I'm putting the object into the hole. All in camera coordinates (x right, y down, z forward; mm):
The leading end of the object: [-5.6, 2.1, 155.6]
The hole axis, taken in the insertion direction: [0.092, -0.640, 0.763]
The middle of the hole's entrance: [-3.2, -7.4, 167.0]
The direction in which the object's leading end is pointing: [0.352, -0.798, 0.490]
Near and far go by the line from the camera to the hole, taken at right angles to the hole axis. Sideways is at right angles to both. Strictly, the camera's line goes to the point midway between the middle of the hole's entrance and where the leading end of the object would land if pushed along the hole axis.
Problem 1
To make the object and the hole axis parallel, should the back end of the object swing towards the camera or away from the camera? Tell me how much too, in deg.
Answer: Towards, 20 deg
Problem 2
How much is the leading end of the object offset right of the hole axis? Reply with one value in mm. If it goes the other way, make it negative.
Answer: -1.0
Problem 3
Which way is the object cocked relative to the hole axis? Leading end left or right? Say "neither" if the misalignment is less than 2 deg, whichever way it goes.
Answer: Right
